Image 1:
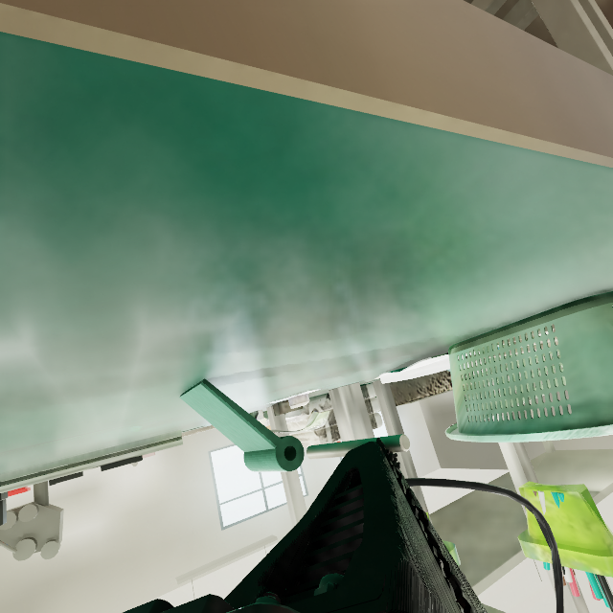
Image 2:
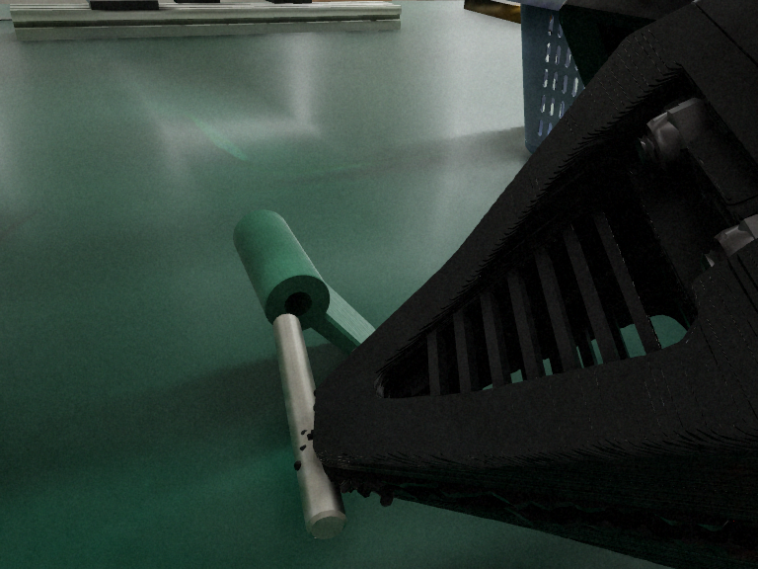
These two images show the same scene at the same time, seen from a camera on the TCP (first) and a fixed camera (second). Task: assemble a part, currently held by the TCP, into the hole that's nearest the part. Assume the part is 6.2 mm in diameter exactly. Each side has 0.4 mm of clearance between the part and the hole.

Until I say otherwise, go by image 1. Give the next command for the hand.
Tilt the part's tail end 8.7 degrees nearer to the camera, pivoting on its leading end. Shift the part 5.7 mm nearer to the camera. Then slide it straight in.
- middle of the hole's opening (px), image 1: [290, 453]
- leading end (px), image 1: [310, 452]
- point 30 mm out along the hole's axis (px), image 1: [324, 450]
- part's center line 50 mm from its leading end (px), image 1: [395, 443]
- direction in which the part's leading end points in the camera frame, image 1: [-0.65, 0.34, 0.68]
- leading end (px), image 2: [286, 323]
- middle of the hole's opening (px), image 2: [298, 304]
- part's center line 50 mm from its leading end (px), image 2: [322, 500]
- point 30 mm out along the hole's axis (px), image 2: [339, 380]
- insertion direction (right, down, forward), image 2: [-0.38, -0.49, 0.78]
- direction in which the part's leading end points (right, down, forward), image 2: [-0.24, -0.49, 0.84]
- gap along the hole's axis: 9.4 mm
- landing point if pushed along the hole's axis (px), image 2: [275, 302]
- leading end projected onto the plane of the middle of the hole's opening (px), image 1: [300, 453]

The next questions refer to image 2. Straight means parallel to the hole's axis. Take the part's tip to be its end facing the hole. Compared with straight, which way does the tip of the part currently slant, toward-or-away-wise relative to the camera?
Away from the camera

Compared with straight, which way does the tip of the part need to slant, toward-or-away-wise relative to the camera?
Toward the camera
